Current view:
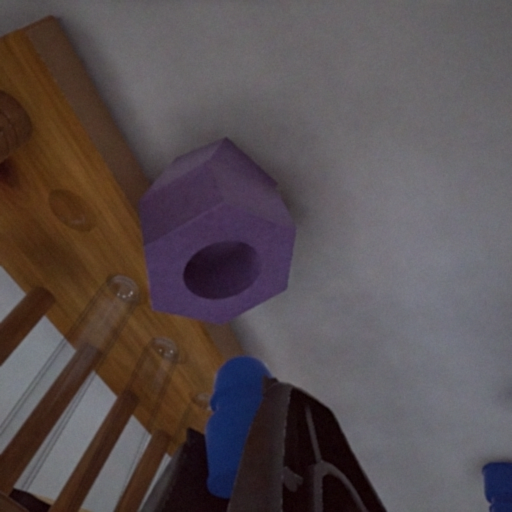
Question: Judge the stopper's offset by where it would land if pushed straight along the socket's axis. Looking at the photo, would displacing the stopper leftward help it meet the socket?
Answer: No
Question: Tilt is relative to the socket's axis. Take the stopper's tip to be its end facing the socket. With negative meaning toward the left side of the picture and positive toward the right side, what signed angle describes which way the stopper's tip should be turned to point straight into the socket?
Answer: -5°
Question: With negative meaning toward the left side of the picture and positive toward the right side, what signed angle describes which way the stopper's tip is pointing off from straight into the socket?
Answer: +5°
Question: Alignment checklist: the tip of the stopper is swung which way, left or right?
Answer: right
